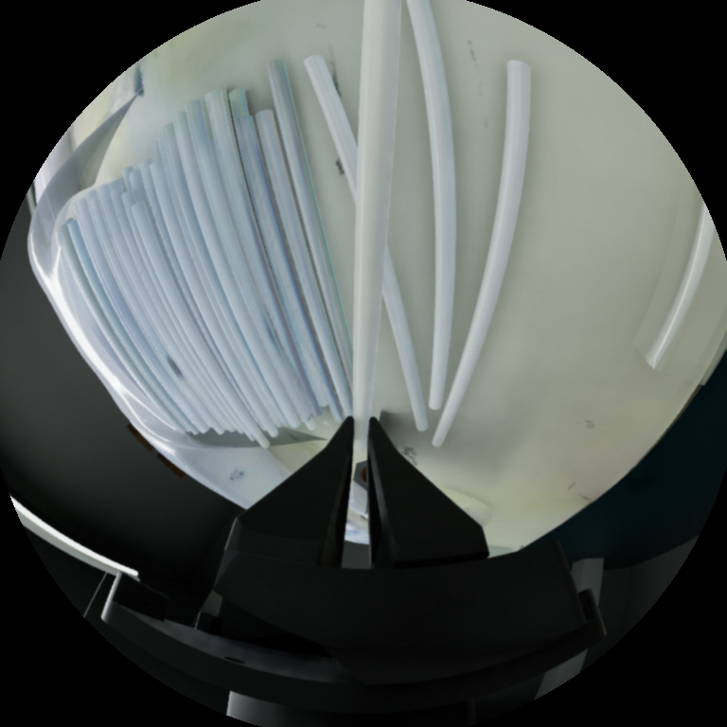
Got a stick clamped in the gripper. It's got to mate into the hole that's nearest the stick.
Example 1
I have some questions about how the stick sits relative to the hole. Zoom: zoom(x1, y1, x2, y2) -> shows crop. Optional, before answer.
zoom(310, 380, 410, 480)
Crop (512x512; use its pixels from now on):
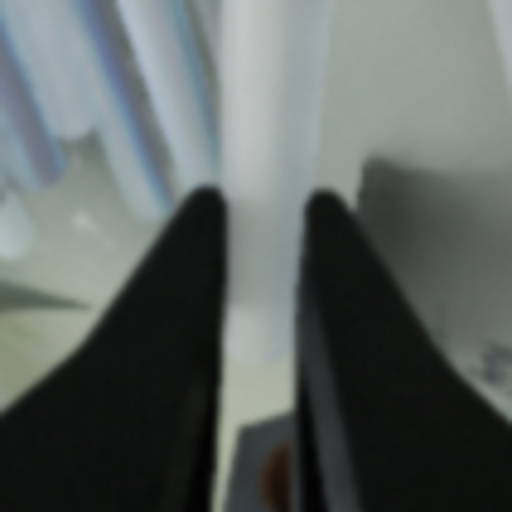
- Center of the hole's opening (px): (314, 482)
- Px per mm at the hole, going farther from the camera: 7.9
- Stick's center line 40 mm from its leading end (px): (271, 90)
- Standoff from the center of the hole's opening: 26.2 mm
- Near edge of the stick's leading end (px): (255, 368)

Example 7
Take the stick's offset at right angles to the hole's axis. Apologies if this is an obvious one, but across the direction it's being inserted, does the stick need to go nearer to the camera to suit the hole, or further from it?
nearer

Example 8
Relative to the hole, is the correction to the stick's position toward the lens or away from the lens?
Toward the lens
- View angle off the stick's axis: 28°
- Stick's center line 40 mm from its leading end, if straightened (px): (262, 89)
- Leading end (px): (258, 334)

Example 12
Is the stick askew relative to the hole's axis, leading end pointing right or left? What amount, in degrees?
Left, 1°
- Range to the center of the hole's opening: 15.7 cm
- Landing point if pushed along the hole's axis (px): (256, 436)
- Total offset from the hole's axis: 9.0 mm
